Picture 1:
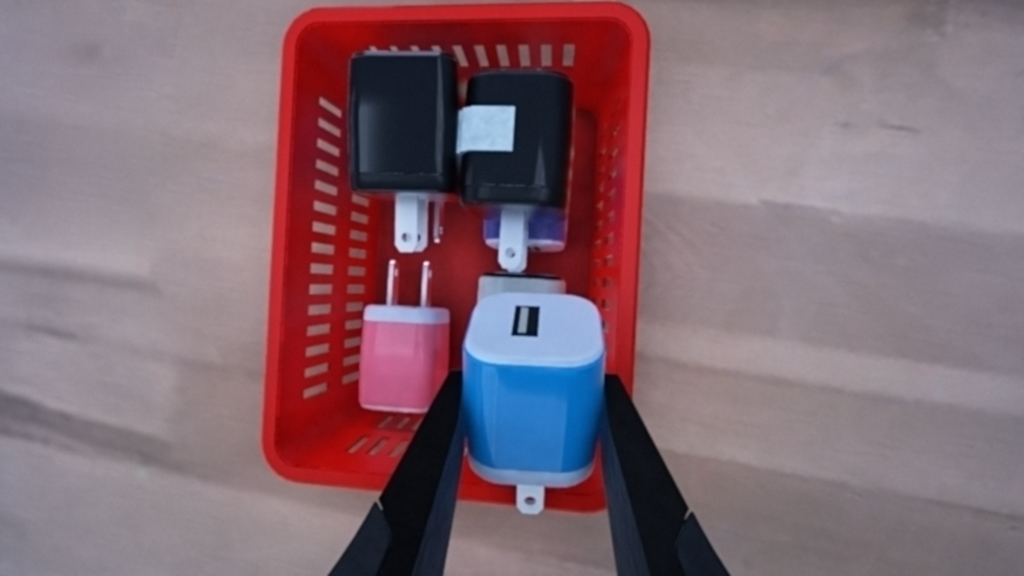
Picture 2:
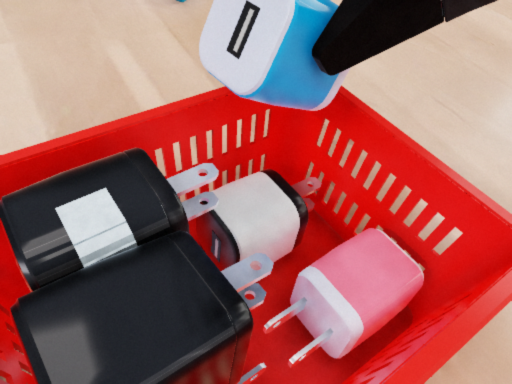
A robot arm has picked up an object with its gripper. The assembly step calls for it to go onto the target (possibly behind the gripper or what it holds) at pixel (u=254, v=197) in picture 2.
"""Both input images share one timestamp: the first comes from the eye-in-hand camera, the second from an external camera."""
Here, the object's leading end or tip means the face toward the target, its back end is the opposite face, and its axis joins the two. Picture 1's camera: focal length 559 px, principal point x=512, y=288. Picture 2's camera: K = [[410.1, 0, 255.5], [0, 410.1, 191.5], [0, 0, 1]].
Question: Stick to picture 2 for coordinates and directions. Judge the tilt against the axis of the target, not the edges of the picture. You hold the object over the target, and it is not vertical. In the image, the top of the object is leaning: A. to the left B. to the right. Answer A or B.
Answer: B

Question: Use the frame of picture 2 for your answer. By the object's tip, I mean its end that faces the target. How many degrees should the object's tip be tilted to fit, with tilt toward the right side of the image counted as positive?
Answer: 18°

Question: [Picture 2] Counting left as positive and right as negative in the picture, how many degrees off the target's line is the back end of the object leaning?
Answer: -18°

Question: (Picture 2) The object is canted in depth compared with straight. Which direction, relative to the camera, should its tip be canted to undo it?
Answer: Away from the camera

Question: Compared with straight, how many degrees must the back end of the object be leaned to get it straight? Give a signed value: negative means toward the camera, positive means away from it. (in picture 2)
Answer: -23°

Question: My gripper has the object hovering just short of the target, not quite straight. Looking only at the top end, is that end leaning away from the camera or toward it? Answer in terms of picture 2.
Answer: Away from the camera.

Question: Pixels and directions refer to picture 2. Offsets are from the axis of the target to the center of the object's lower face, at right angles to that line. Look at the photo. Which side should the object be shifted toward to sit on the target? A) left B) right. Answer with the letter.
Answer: B

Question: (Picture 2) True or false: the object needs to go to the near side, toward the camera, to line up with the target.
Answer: True
